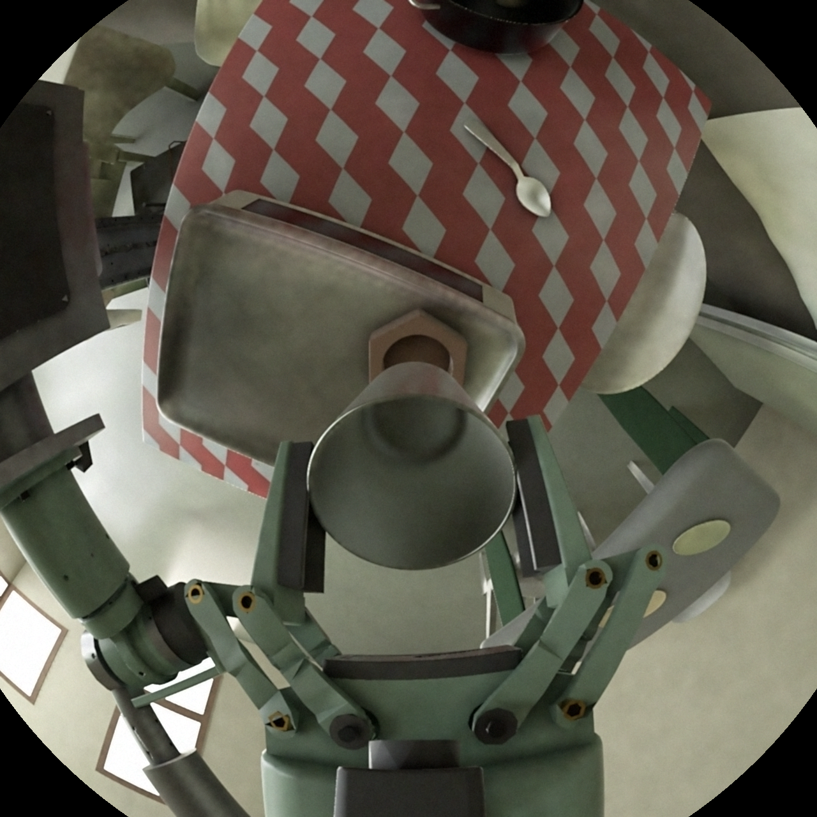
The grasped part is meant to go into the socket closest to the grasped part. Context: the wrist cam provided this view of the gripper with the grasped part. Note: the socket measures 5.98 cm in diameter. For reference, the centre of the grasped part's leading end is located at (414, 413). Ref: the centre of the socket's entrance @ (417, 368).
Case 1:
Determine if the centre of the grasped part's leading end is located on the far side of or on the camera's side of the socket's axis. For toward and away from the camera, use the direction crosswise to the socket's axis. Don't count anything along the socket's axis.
Camera's side
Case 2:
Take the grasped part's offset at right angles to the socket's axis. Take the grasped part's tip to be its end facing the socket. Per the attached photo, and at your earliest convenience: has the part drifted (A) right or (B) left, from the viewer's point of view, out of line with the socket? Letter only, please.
B
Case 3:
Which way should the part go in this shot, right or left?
It should go right.
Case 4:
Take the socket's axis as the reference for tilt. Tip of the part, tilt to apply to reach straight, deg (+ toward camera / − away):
8.6°
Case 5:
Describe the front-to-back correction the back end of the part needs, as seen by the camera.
Leaning away from the camera
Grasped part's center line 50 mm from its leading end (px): (413, 460)
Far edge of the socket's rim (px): (418, 400)
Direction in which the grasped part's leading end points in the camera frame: [0.03, -0.34, 0.94]
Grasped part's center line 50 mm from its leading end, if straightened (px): (416, 475)
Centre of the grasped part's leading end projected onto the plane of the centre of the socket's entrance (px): (412, 345)
